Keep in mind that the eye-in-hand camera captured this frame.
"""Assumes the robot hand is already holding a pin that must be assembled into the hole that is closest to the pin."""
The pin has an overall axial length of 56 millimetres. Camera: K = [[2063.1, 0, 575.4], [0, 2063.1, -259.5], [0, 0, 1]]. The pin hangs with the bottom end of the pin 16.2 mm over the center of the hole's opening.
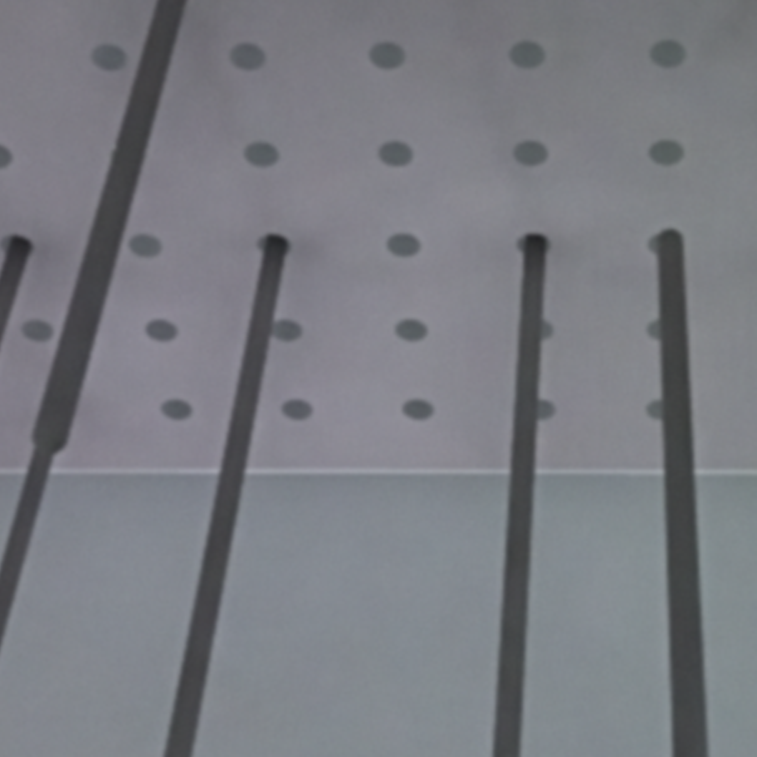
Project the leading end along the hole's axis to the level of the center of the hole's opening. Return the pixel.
[667, 58]
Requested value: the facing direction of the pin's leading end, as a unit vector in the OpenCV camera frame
[0.02, -0.40, 0.92]
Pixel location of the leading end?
[669, 233]
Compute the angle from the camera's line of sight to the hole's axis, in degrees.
43°
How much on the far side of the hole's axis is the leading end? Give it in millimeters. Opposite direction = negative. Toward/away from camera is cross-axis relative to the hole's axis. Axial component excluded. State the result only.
+0.4
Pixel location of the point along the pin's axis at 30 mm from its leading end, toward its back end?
[684, 601]
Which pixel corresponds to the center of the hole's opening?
[668, 53]
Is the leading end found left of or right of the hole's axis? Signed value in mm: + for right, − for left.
-0.1
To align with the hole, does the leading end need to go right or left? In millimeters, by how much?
right, 0.1 mm
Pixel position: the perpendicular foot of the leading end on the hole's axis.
[671, 229]
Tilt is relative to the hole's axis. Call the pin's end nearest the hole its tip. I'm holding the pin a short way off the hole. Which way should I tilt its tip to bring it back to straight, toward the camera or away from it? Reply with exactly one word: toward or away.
toward
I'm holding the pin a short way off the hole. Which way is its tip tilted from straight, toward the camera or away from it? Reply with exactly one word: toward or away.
away
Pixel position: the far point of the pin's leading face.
[670, 244]
